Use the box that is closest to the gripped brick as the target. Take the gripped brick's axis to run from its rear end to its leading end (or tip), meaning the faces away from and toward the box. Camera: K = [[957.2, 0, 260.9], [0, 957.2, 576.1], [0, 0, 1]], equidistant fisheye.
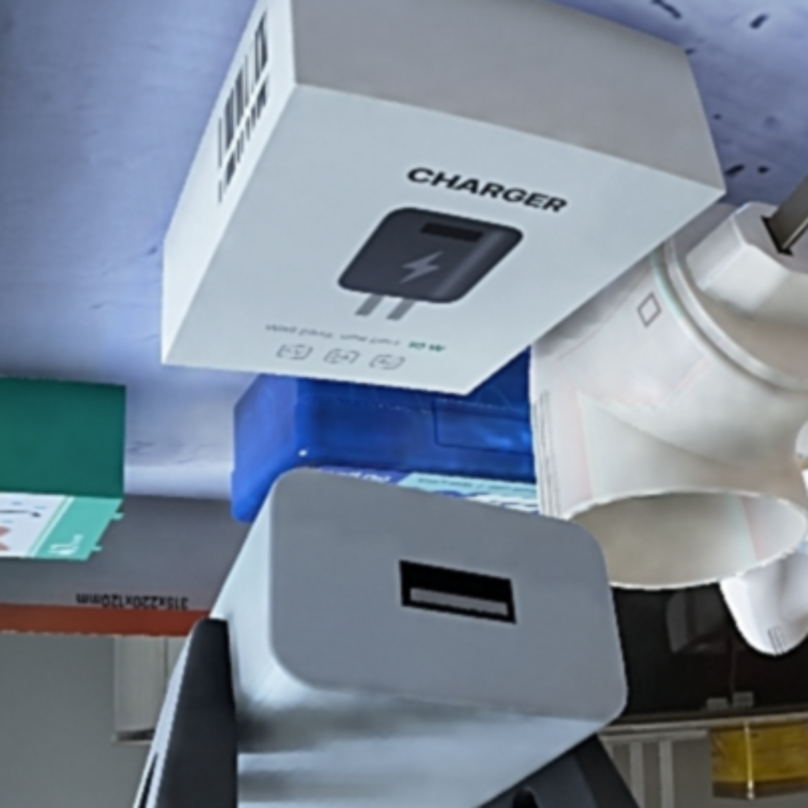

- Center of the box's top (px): (407, 282)
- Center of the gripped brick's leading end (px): (369, 597)
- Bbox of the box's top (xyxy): [159, 80, 731, 396]
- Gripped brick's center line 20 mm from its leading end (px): (374, 746)
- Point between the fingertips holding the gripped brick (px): (370, 660)
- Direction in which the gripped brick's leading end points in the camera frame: [0.02, -0.86, 0.51]
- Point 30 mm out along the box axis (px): (423, 489)
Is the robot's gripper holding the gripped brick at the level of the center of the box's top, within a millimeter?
No
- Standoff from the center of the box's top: 43.7 mm
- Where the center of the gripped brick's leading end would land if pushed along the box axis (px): (353, 286)
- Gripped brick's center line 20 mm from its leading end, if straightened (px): (375, 756)
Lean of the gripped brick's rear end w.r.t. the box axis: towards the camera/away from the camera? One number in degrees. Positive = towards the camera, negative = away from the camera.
20
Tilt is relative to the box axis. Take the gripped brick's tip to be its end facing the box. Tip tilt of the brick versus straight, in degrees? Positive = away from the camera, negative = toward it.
+20°
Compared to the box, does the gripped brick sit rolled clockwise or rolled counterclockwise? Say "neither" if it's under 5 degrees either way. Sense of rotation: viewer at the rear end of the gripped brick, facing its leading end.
neither
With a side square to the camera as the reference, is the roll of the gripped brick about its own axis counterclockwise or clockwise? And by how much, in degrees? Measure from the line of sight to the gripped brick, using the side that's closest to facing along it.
Clockwise, 22 degrees
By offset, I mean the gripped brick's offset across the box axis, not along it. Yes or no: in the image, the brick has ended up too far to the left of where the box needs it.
Yes
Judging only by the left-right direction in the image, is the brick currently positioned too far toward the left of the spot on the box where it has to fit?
Yes
